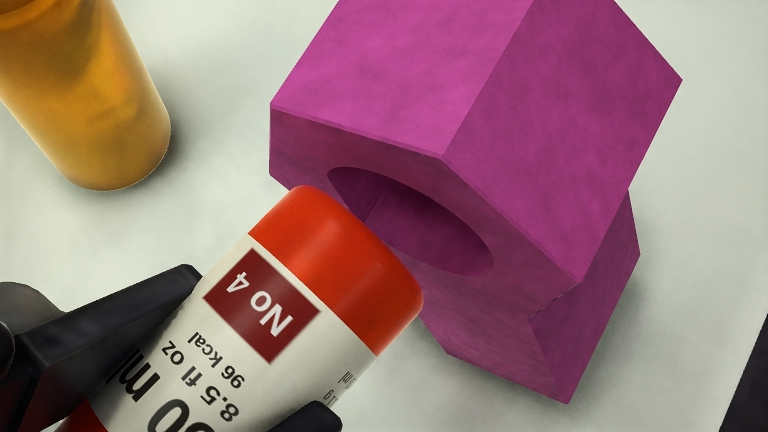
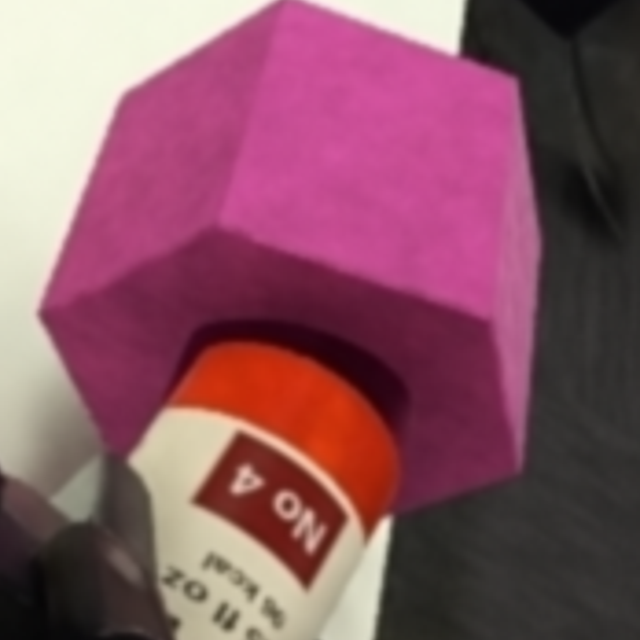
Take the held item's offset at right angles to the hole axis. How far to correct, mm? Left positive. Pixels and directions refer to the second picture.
1.9 mm

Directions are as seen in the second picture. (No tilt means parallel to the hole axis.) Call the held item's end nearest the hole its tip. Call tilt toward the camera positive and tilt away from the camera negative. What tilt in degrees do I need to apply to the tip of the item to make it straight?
+2°

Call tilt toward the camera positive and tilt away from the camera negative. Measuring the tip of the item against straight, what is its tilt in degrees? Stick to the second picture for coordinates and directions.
-2°

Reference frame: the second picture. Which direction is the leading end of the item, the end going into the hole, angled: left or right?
right

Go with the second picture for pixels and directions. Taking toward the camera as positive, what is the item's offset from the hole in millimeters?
9.8 mm

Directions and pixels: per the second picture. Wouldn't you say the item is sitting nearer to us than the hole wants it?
Yes

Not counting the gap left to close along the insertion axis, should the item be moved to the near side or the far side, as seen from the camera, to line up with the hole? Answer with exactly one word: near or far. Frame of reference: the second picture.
far
